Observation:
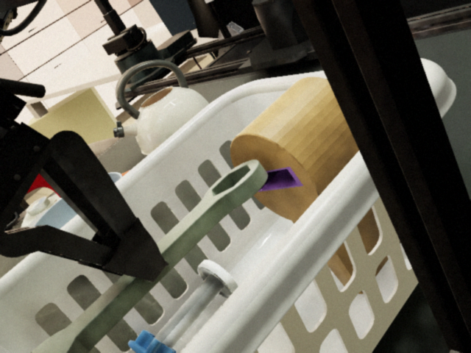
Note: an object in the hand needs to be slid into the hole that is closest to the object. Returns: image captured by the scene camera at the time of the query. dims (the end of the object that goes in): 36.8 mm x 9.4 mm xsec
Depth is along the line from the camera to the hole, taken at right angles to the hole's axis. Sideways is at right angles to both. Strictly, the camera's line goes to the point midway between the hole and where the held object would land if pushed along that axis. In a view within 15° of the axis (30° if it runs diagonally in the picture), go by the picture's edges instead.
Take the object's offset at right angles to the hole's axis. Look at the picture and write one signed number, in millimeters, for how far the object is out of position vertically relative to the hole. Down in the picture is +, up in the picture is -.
-12.1 mm
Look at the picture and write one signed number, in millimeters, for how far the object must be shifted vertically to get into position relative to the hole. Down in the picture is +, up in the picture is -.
+12.1 mm
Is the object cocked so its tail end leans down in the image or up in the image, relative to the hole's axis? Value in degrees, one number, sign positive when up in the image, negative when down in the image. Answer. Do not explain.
0
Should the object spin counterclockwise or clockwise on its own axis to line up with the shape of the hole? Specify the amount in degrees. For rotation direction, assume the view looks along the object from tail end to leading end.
counterclockwise, 1 degree
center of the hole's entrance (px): [272, 180]
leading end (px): [256, 166]
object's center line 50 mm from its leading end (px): [196, 224]
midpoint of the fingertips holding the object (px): [157, 270]
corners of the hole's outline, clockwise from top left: [249, 175], [287, 168], [298, 185], [260, 190]
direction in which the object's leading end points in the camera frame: [0.65, -0.62, 0.44]
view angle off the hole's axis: 61 degrees
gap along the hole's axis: 2.8 mm
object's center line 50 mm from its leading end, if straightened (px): [196, 225]
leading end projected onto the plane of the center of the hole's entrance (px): [260, 163]
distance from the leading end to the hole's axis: 12.6 mm
